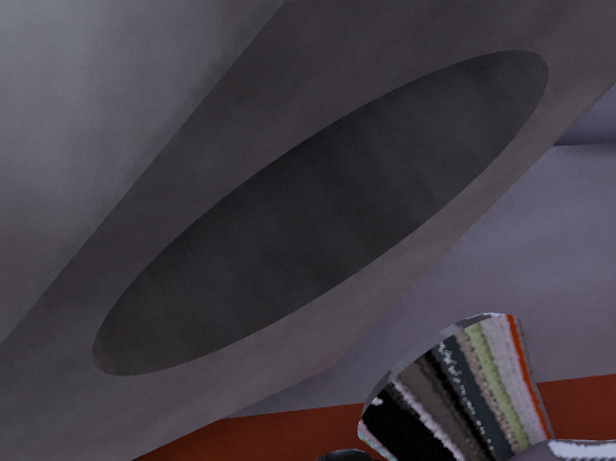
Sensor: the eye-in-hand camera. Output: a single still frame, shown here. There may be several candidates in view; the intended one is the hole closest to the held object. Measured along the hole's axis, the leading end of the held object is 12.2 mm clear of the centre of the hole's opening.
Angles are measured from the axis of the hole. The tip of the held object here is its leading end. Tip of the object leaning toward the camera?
No
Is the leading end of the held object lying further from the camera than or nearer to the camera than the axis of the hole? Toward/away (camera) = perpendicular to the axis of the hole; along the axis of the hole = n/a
further
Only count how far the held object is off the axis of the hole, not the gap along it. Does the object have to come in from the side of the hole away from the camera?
Yes
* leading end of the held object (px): (434, 366)
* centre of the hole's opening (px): (338, 214)
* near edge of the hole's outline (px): (295, 146)
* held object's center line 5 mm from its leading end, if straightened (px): (475, 430)
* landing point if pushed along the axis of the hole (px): (341, 221)
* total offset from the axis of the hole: 2 mm
